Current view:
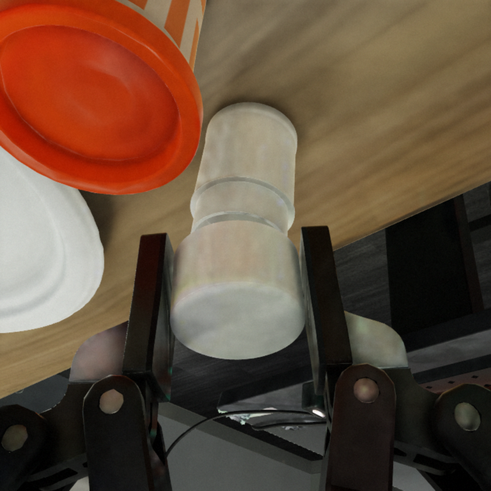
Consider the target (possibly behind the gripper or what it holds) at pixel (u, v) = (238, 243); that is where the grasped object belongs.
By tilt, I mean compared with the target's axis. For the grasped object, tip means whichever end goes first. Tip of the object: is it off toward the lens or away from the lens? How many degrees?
Away from the lens, 6.4°
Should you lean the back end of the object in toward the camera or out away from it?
away
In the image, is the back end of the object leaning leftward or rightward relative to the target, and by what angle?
Rightward, 6.9°
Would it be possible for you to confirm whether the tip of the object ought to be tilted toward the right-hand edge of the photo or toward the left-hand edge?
It ought to be tilted toward the right-hand edge.
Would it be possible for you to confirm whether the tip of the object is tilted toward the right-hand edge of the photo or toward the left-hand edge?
It is tilted toward the left-hand edge.
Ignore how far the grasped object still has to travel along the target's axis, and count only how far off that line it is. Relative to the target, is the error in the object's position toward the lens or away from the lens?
Toward the lens
